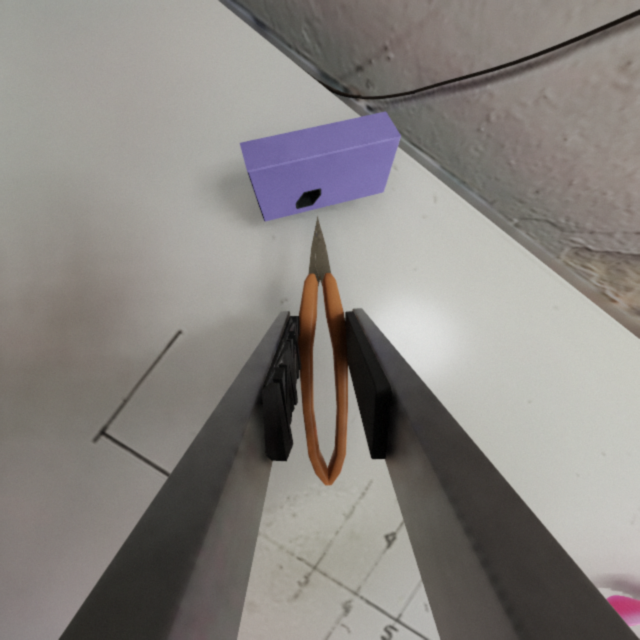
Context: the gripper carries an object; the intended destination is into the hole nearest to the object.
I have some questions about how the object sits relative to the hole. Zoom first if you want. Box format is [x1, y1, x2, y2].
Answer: [250, 160, 370, 280]
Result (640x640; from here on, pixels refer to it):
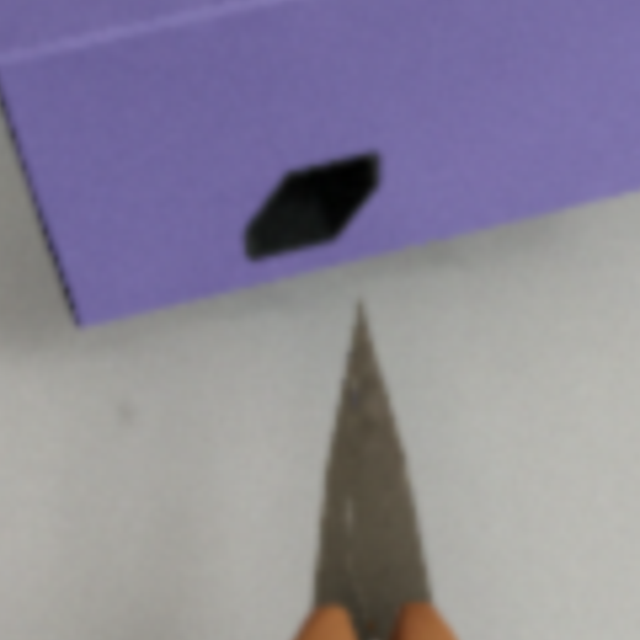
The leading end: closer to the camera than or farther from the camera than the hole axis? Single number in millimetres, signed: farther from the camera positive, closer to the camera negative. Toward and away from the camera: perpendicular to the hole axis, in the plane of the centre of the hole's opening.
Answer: -1.3
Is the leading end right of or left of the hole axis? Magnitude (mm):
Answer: right, 0.9 mm
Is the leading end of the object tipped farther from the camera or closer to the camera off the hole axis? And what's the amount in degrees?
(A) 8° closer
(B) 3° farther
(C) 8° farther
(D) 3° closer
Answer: A
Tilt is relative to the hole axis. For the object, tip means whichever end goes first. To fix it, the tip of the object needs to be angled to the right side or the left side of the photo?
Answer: It needs to be angled to the left side.
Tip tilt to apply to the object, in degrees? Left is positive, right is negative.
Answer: +17°
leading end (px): (359, 302)
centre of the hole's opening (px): (311, 208)
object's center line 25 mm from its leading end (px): (372, 597)
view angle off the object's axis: 57°
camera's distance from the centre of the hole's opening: 11.4 cm
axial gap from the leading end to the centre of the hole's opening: 12.5 mm
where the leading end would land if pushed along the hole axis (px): (317, 191)
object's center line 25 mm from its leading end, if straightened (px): (454, 556)
